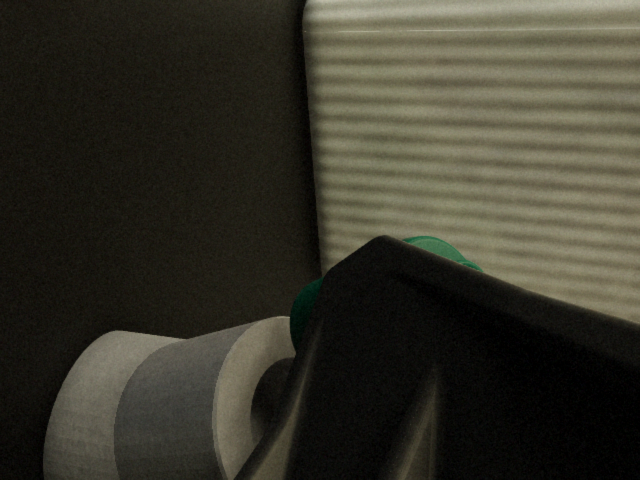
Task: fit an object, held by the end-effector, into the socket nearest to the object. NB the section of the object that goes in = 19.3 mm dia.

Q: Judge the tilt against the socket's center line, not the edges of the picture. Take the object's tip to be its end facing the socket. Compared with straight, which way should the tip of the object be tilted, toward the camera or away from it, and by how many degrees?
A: Toward the camera, 12.4°
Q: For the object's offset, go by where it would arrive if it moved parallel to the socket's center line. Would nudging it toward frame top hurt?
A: Yes
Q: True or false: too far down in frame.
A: False
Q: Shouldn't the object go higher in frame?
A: No
